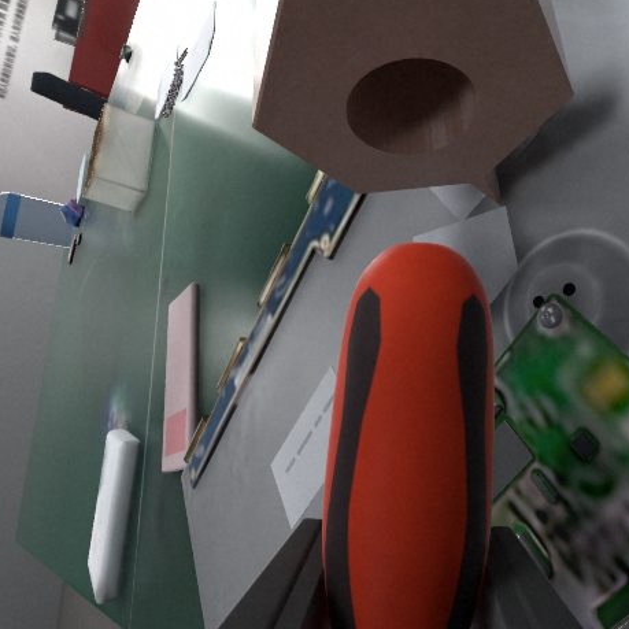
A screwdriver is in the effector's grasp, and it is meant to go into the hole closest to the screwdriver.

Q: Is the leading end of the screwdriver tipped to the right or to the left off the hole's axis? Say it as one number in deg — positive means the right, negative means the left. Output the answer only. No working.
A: 9

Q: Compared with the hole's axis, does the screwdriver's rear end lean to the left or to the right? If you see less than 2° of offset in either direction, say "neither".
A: left

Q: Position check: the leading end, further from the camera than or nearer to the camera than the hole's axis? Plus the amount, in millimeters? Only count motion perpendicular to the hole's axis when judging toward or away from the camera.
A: nearer, 3 mm

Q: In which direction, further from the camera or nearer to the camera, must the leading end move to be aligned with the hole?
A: further

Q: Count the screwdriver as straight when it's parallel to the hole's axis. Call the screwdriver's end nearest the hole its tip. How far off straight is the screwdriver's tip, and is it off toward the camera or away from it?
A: 5°, toward the camera

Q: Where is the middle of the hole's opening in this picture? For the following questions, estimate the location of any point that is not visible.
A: (412, 113)

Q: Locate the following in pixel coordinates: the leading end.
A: (423, 249)

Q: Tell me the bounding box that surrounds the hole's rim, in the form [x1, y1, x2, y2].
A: [346, 58, 477, 154]

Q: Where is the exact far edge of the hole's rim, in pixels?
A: (416, 154)

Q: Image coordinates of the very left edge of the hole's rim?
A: (347, 120)

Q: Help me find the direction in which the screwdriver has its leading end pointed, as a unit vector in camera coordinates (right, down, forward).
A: [0.06, -0.98, 0.21]

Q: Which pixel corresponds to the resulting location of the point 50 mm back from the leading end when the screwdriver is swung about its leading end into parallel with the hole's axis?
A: (455, 570)

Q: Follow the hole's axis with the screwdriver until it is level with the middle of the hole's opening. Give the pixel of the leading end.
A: (409, 104)
